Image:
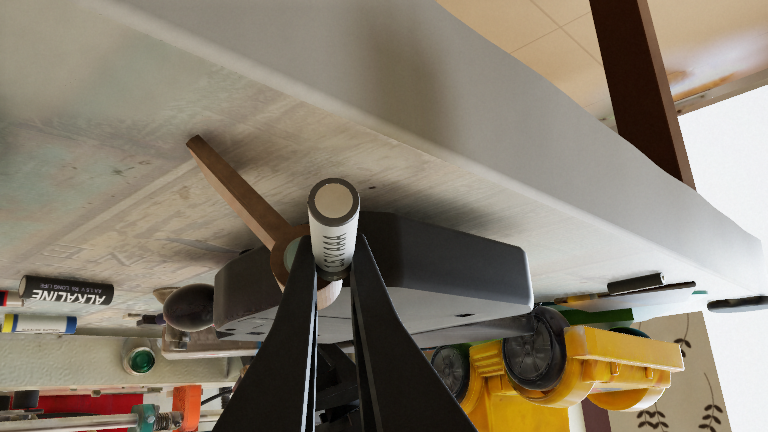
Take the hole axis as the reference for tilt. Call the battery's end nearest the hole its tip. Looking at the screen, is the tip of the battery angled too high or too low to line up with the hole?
Too low

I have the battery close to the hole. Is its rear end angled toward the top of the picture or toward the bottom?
Top

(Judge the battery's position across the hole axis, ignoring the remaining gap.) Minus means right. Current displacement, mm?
-8.2 mm

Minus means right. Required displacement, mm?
8.2 mm

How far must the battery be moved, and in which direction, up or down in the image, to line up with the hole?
5.5 mm up

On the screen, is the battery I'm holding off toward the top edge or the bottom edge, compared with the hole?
bottom

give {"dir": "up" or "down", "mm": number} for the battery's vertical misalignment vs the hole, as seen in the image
{"dir": "down", "mm": 5.5}
